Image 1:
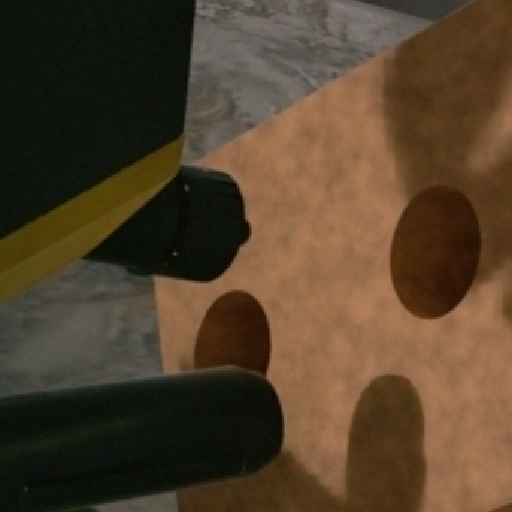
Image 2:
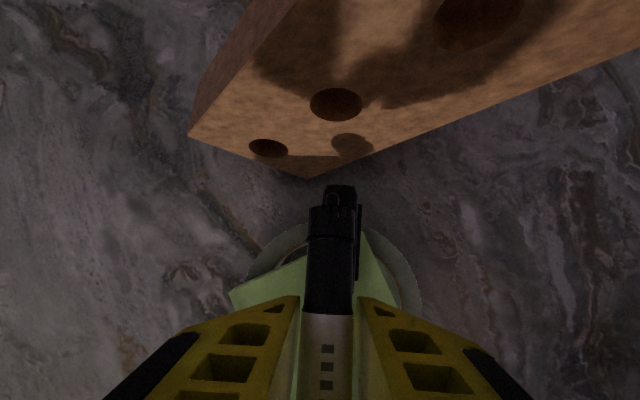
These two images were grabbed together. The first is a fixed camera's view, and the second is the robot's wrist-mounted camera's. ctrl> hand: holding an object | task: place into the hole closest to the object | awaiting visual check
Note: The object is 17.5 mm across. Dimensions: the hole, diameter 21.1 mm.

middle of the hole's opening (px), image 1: (434, 251)
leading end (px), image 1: (248, 233)
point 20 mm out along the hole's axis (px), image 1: (336, 235)
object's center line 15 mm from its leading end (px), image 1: (166, 218)
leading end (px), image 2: (332, 193)
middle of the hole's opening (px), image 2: (336, 106)
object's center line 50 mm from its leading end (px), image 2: (326, 345)
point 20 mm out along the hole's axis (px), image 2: (334, 151)
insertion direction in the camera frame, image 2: [0.05, -0.95, 0.30]
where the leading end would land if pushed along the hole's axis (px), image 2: (336, 109)
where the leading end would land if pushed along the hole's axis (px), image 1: (429, 262)

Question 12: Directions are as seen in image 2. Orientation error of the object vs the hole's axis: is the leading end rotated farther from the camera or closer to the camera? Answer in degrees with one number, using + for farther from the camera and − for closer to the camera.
+1

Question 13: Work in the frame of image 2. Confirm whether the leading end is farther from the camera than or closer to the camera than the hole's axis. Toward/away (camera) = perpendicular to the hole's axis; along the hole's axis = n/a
farther

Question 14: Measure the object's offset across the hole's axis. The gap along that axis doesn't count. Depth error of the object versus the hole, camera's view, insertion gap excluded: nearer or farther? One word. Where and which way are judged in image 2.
farther

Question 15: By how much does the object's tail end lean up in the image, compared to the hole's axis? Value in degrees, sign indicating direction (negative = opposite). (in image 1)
+1
